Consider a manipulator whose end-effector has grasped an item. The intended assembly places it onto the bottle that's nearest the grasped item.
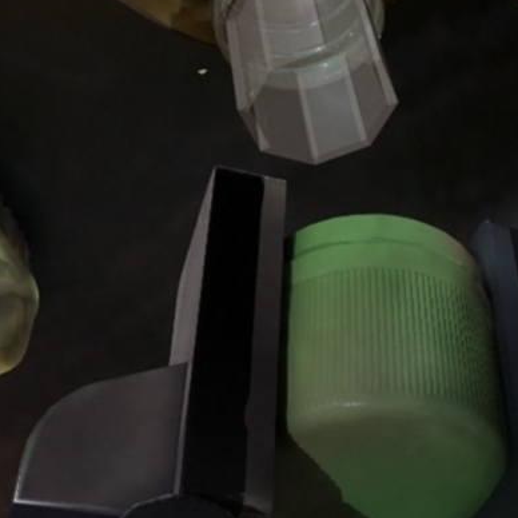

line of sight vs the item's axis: 50°
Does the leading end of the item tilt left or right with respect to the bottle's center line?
right
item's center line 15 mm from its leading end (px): [371, 413]
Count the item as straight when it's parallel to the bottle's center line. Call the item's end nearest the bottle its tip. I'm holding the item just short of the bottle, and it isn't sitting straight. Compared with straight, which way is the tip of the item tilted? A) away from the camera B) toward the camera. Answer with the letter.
A
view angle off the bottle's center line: 41°
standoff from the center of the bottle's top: 31.3 mm
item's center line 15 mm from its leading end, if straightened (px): [393, 413]
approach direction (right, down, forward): [-0.20, -0.68, 0.70]
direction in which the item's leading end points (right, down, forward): [-0.06, -0.67, 0.74]
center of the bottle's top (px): [319, 106]
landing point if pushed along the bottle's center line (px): [323, 106]
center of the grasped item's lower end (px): [366, 294]
